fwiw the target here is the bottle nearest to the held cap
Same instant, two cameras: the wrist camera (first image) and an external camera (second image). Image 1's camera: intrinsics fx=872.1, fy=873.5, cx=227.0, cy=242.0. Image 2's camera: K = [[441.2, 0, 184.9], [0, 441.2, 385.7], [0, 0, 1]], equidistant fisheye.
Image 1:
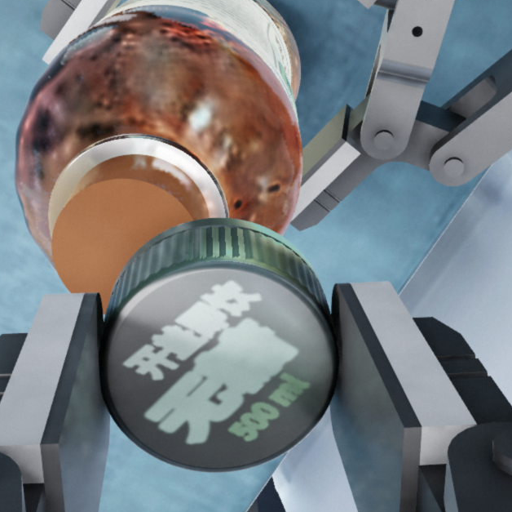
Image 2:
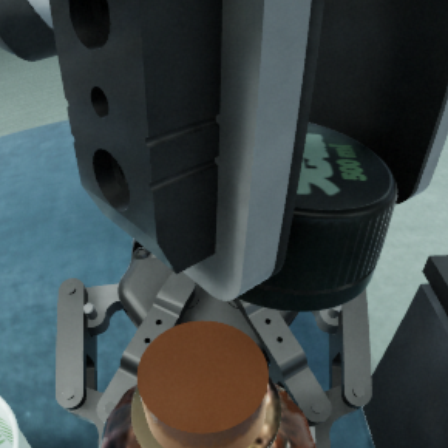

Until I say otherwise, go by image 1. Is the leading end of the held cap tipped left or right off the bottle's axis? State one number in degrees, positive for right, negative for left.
-3
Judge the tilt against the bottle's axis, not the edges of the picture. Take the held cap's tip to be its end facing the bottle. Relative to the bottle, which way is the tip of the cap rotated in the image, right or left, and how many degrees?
Left, 3 degrees
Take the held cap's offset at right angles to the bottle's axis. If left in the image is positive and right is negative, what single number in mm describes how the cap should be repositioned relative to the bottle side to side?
+16 mm
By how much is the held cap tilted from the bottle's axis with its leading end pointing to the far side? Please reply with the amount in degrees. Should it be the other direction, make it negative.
2
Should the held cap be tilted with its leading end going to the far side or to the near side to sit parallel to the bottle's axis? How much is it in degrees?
2° to the near side
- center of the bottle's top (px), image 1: [126, 251]
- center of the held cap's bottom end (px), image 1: [217, 320]
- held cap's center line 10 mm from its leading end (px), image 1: [220, 353]
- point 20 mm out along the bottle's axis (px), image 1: [110, 301]
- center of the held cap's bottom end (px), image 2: [280, 242]
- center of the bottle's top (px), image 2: [202, 372]
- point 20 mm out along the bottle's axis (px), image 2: [200, 302]
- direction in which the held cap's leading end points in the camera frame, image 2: [0.01, 0.55, 0.84]
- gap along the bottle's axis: 24 mm
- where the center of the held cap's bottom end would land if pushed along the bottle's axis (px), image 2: [266, 333]
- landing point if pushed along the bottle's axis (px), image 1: [220, 256]
